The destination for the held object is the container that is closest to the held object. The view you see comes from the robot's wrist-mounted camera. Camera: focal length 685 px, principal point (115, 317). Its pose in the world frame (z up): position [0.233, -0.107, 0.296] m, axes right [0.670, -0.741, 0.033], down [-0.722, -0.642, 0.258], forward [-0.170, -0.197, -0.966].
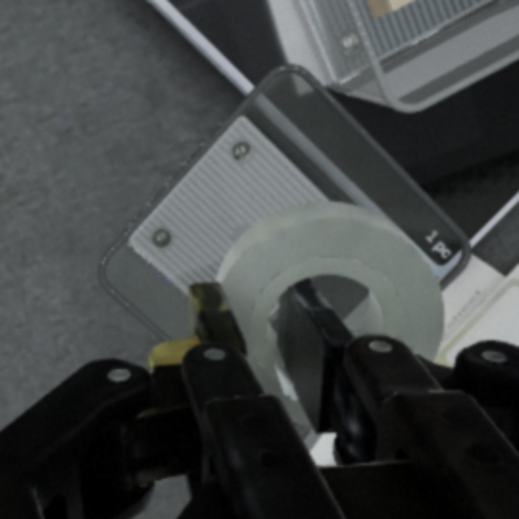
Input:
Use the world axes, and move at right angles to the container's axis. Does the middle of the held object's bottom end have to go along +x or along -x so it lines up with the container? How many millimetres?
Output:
+x, 5 mm
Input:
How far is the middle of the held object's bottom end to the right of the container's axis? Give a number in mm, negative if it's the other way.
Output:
-9
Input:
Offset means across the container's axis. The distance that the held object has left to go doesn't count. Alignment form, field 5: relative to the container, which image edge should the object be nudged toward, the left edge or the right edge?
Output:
Right edge
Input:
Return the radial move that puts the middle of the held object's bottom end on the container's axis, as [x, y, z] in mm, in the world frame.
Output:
[5.2, -7.3, 0.0]
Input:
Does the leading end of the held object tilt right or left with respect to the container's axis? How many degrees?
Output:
right, 11°
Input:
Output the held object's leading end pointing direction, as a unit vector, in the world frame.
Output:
[0.21, -0.06, -0.98]
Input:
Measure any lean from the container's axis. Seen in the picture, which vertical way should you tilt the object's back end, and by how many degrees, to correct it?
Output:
Up, 6°
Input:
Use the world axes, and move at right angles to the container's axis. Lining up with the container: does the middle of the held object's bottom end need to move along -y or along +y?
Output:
-y
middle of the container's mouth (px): (286, 263)
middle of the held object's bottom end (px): (316, 301)
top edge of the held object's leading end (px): (325, 200)
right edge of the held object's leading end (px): (423, 307)
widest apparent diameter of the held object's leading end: 212 px
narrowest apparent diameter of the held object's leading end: 190 px
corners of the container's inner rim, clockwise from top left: (289, 59), (475, 252), (283, 439), (94, 274)
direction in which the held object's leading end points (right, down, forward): [0.15, -0.36, 0.92]
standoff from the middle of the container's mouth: 61 mm
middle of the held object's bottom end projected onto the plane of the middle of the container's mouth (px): (261, 260)
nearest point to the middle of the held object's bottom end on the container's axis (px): (348, 305)
